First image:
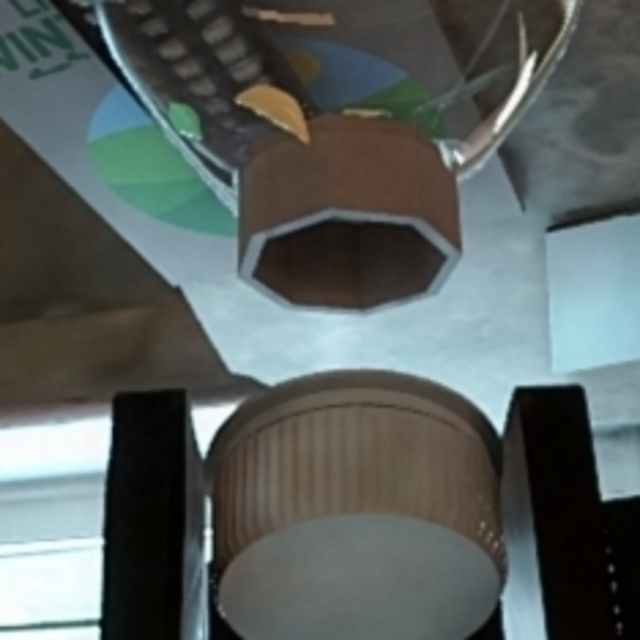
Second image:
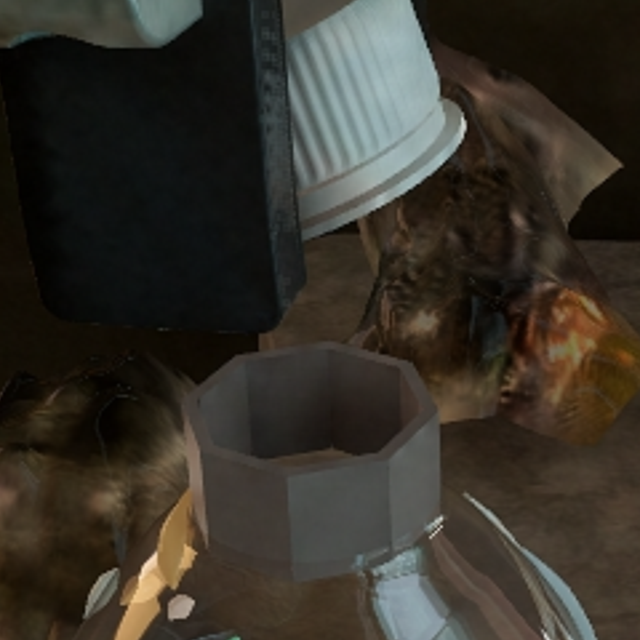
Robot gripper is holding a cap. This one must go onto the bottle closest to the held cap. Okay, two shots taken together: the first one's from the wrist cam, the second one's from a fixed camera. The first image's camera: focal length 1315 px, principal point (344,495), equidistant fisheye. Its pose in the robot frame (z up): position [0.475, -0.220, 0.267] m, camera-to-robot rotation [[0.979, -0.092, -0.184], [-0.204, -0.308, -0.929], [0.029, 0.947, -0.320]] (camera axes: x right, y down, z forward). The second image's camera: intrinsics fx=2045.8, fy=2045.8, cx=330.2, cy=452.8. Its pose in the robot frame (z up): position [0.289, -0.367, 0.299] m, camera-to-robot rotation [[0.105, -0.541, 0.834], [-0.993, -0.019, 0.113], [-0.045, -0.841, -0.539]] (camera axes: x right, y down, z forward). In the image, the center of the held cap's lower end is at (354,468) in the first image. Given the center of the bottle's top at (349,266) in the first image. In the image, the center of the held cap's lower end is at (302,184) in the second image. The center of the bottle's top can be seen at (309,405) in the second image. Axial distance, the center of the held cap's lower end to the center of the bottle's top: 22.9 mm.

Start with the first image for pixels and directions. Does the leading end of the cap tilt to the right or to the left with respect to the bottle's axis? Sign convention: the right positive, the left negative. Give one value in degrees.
-1
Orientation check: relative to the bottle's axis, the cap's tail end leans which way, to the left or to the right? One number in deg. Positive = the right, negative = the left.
1
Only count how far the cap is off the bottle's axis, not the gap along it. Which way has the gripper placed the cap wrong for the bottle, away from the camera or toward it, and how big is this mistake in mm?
Away from the camera, 1 mm.
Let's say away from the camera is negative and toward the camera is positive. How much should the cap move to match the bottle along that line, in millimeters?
+1 mm
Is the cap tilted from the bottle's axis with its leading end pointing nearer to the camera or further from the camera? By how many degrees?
19 degrees further
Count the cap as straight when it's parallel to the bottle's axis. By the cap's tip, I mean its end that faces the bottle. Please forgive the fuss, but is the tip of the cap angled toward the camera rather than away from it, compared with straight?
No
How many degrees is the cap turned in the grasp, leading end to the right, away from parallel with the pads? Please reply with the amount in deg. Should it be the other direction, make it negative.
0
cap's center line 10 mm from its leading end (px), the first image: (357,549)
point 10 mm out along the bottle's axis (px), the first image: (351,350)
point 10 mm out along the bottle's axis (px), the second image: (303,312)
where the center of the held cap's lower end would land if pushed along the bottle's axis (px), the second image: (314,406)
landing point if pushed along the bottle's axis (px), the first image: (347,269)
